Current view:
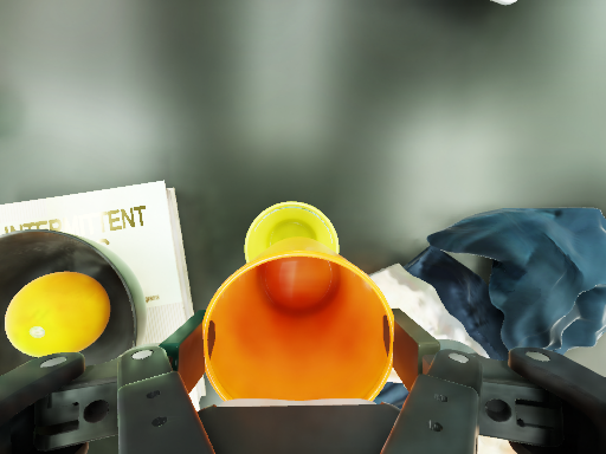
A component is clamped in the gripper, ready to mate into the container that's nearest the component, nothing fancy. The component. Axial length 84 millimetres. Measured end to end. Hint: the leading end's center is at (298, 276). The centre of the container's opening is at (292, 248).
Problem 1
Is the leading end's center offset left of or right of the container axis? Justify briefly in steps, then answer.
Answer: Leading end at (298, 276), container at (292, 248)
Gap along the axis ≈ 39.2 mm
Pushed straight in, it lands at (297, 268)
Its miss has a component of 5.2 px right
Scale that way ≈ 1.22 px/mm
Offset = 5.2 / 1.22 = 4.3 mm
=> Right
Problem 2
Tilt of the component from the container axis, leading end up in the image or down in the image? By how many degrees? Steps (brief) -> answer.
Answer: Leading end at (298, 276)
50 mm back along its center line: (298, 308)
If it were straight, that would be at (300, 291)
The difference has a component of 17.4 px down in the image
At about 1.97 px/mm, that's 17.4 / 1.97 = 8.8 mm
Its back end leans asin(8.8 / 50) = 10° that way, so its leading end points up in the image
=> Up, 10°
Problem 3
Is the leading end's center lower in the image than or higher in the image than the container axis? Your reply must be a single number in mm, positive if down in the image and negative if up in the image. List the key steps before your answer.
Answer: Leading end at (298, 276), container at (292, 248)
Gap along the axis ≈ 39.2 mm
Pushed straight in, it lands at (297, 268)
Its miss has a component of 20.0 px down in the image
Scale that way ≈ 1.22 px/mm
Offset = 20.0 / 1.22 = 16.4 mm
=> +16.4
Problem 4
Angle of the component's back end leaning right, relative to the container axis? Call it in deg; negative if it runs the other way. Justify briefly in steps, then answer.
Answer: Leading end at (298, 276)
50 mm back along its center line: (298, 308)
If it were straight, that would be at (300, 291)
The difference has a component of 1.3 px left
At about 1.97 px/mm, that's 1.3 / 1.97 = 0.7 mm
Its back end leans asin(0.7 / 50) = 1° that way, so its leading end points right
=> -1
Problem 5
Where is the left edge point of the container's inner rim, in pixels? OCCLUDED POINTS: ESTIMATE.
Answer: (246, 248)
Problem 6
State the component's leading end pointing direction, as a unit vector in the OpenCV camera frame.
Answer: [-0.02, -0.16, 0.99]
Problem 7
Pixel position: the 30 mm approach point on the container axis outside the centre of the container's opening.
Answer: (291, 251)
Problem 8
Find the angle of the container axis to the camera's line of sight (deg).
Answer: 4°
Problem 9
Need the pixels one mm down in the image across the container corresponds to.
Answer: 1.2
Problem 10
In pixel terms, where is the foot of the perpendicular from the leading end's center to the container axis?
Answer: (291, 252)
